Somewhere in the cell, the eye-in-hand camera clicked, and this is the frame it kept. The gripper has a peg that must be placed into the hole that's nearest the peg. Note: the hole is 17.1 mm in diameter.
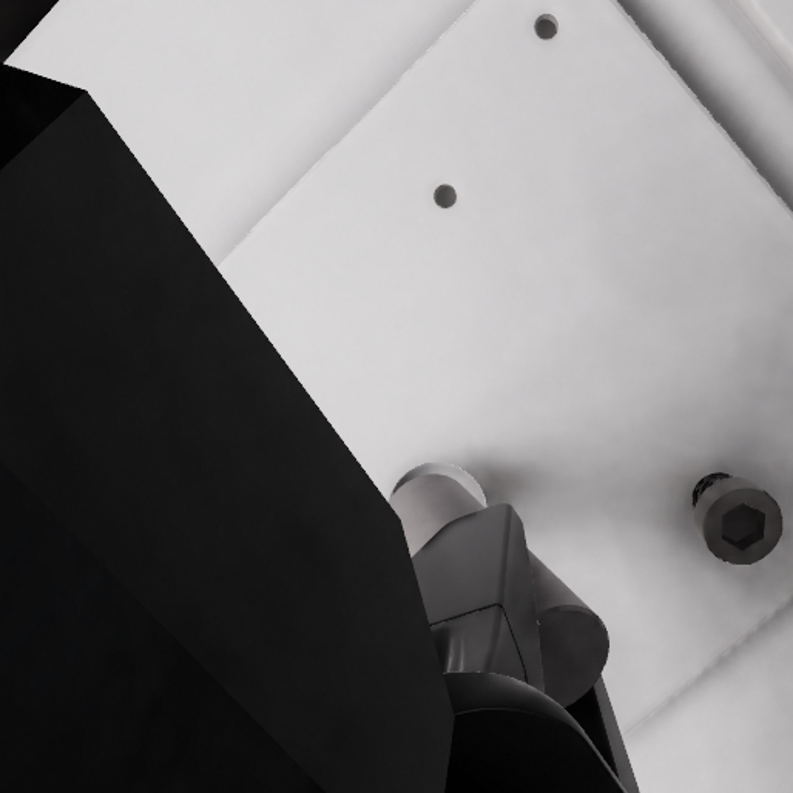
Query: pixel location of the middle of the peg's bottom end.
[426, 517]

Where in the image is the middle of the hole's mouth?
[437, 510]

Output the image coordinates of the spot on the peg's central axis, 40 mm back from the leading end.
[527, 628]

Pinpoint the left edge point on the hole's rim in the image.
[388, 510]

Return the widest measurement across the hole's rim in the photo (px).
98 px

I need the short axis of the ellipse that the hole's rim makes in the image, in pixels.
94 px

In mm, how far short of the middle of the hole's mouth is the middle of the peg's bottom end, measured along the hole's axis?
Hard to tell when looking along the axis: roughly 0 to 20 mm. A look from the side would help.

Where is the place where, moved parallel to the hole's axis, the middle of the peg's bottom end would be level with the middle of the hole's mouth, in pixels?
[429, 506]

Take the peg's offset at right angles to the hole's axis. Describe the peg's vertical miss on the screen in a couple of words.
Too far up

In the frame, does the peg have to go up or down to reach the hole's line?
It has to go down in the frame.

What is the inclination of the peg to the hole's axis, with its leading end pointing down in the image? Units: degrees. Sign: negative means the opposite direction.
-9

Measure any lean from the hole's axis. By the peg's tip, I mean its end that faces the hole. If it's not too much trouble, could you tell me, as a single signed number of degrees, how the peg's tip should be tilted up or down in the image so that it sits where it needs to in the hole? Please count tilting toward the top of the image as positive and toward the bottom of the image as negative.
-9°

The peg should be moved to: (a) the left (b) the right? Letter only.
b

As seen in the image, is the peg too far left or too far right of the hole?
Too far left

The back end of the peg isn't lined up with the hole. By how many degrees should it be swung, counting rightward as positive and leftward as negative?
-23°

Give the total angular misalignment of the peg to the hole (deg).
25 deg
